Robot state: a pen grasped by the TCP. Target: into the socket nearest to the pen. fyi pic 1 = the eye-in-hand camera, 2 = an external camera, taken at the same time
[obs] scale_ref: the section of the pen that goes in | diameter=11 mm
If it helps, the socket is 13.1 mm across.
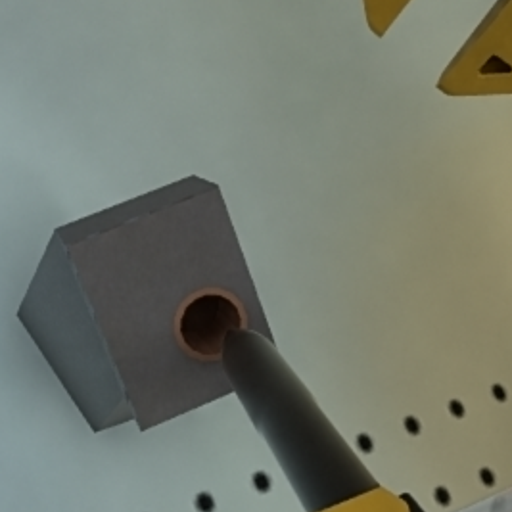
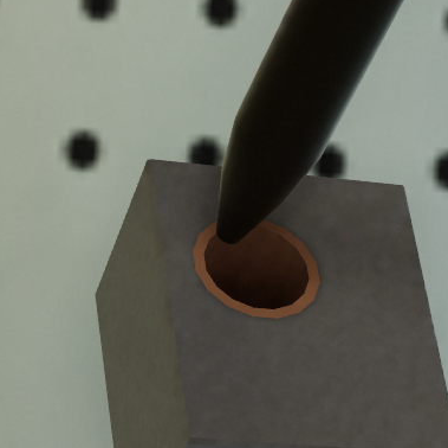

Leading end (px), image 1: (232, 335)
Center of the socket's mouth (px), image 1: (210, 324)
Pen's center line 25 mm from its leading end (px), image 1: (258, 371)
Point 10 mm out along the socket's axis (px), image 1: (221, 335)
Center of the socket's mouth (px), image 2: (256, 266)
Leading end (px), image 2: (228, 234)
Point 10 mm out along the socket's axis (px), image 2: (280, 212)
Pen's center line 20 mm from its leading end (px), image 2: (285, 120)
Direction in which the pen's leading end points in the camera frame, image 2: [-0.38, 0.65, 0.66]
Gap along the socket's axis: 1.2 mm
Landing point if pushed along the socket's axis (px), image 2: (225, 240)
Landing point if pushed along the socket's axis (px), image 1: (231, 334)

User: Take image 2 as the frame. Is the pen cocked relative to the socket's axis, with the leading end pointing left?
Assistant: Yes

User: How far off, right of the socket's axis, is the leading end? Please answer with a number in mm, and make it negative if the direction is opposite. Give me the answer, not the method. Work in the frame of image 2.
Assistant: -4.7

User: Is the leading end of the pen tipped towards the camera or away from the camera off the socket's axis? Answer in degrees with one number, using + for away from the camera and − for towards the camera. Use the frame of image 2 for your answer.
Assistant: -3.1

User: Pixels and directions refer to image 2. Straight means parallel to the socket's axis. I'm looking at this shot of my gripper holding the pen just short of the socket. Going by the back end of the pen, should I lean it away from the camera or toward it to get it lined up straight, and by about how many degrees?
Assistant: Toward the camera, 3.1°

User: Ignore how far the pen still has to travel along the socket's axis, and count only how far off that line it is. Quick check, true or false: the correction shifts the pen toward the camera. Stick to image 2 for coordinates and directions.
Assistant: True

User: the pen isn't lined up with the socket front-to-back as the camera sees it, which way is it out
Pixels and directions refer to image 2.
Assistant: back, away from the camera
